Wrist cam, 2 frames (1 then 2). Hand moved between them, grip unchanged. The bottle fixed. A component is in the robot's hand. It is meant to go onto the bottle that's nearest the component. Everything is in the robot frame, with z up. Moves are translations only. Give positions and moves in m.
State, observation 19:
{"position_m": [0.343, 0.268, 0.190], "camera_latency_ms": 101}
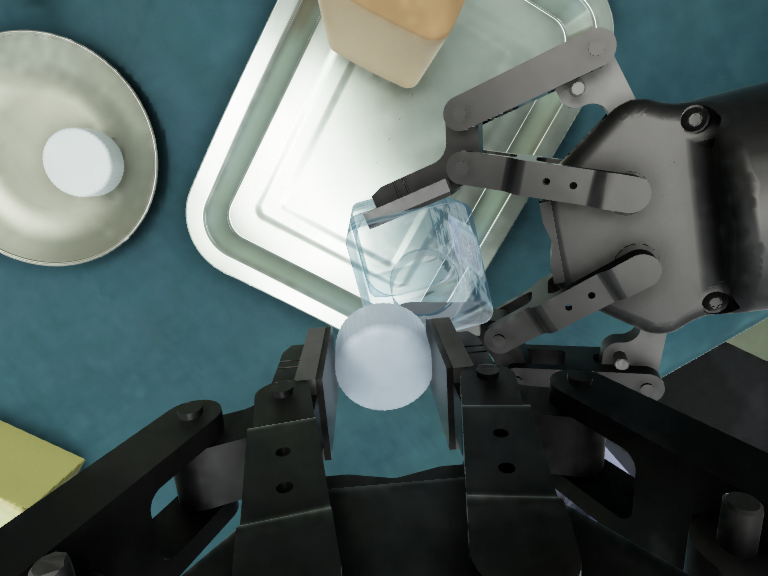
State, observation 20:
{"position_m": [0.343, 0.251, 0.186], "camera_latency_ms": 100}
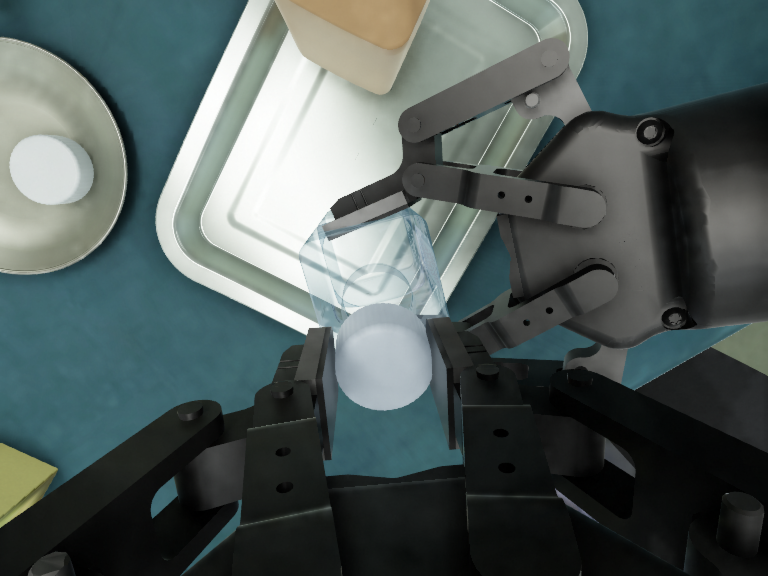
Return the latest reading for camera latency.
100 ms
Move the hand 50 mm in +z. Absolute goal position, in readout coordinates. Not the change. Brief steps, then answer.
Now at [0.343, 0.251, 0.186]
Move by [0.000, 0.000, 0.050]
x: 0.343 + 0.000 = 0.343
y: 0.251 + 0.000 = 0.251
z: 0.186 + 0.050 = 0.236
Answer: [0.343, 0.251, 0.236]
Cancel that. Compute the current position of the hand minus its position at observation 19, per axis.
[0.000, -0.017, -0.004]
